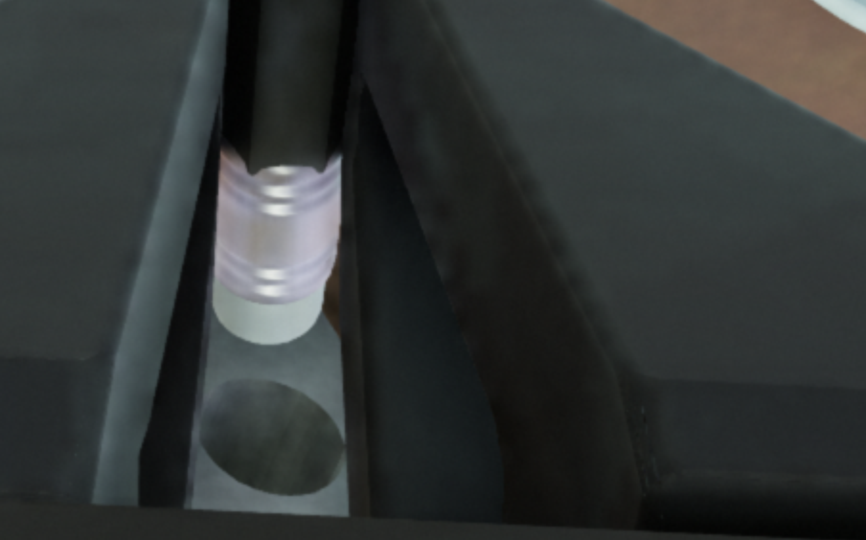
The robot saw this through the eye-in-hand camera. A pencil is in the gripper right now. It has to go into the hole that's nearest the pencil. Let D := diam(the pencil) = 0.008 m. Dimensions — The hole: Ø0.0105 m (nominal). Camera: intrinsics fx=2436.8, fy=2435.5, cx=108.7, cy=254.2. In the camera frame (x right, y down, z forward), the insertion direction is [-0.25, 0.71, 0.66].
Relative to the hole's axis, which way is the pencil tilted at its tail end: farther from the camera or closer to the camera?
Closer
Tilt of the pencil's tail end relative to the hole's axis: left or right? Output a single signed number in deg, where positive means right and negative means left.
-10
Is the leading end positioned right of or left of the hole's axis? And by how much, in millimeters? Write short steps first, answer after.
Leading end at (266, 305), hole at (270, 435)
Gap along the axis ≈ 12.8 mm
Pushed straight in, it lands at (209, 439)
Its miss has a component of 54.4 px left
Scale that way ≈ 15.0 px/mm
Offset = 54.4 / 15.0 = 3.6 mm
=> 3.6 mm left
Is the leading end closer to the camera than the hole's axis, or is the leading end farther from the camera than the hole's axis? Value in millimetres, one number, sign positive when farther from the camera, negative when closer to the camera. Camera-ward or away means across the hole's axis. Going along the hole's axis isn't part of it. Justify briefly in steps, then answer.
Leading end at (266, 305), hole at (270, 435)
Gap along the axis ≈ 12.8 mm
Pushed straight in, it lands at (209, 439)
Its miss has a component of 27.6 px closer to the camera
Scale that way ≈ 10.37 px/mm
Offset = 27.6 / 10.37 = 2.7 mm
=> -2.7
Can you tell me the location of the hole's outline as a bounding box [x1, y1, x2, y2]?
[194, 378, 345, 495]
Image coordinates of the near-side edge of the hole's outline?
(249, 487)
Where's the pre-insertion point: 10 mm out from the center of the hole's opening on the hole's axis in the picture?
(316, 333)
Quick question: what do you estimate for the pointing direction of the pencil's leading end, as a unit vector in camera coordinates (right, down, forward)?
[0.00, 0.59, 0.81]
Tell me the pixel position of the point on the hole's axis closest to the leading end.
(329, 303)
